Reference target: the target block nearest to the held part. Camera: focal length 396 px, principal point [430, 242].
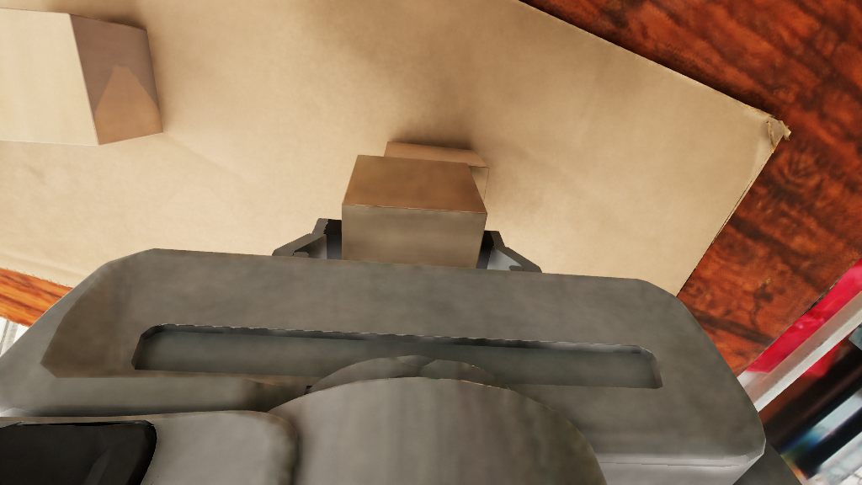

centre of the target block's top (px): [431, 212]
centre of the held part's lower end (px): [408, 208]
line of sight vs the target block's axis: 18 degrees
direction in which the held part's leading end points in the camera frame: [-0.06, -0.51, 0.86]
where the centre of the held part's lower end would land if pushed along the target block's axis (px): [408, 205]
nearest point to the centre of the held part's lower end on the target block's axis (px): [431, 214]
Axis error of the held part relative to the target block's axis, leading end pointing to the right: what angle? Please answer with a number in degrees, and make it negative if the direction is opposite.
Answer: 1
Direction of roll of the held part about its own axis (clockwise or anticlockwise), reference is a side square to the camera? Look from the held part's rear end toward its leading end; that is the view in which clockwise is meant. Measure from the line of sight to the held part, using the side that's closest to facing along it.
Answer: clockwise
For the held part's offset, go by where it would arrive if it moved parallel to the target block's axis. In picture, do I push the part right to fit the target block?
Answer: Yes
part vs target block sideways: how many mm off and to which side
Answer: 13 mm, left
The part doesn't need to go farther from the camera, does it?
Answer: Yes, it does.
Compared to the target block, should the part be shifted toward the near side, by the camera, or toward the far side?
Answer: Toward the far side, 5 mm.
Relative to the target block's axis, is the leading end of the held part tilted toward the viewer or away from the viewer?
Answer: toward
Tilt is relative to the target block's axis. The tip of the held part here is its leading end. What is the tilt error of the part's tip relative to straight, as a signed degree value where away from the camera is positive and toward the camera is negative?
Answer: -9°
